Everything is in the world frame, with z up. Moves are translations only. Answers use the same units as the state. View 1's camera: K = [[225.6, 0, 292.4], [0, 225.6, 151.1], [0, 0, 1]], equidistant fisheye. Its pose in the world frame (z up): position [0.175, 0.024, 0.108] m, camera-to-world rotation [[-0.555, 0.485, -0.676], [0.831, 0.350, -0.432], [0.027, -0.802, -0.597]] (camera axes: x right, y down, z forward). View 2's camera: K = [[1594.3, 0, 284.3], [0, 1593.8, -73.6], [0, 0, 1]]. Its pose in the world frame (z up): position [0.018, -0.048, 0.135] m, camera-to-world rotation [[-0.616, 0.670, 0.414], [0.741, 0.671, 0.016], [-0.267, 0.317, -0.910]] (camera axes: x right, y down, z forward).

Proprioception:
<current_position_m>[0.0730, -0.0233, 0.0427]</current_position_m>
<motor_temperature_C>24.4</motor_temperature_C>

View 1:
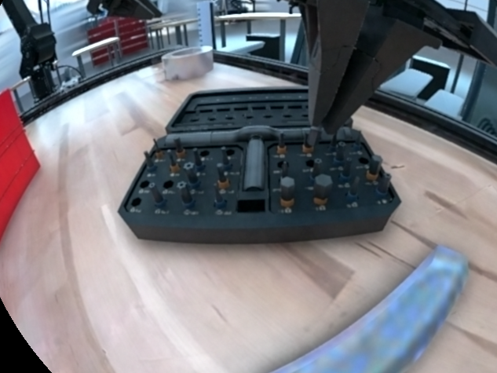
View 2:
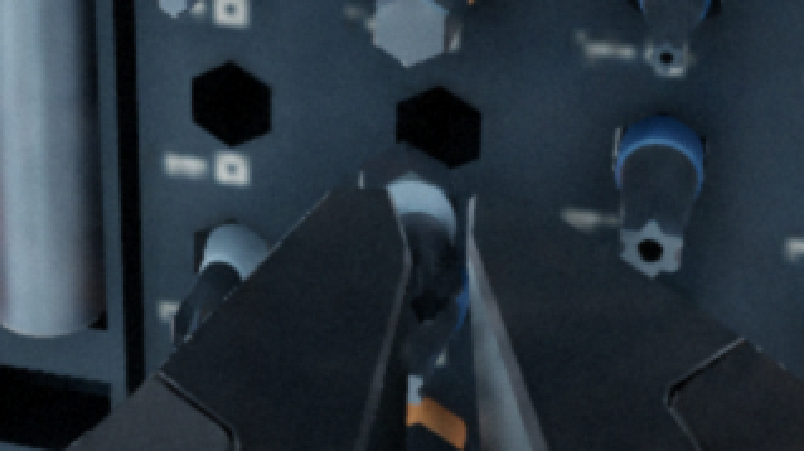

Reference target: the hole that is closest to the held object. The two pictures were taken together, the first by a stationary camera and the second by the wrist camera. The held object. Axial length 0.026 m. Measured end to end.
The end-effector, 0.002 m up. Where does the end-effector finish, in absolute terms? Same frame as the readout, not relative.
[0.0730, -0.0233, 0.0447]
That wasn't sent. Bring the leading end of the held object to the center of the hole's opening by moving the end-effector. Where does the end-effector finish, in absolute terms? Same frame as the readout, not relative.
[0.0743, -0.0218, 0.0290]
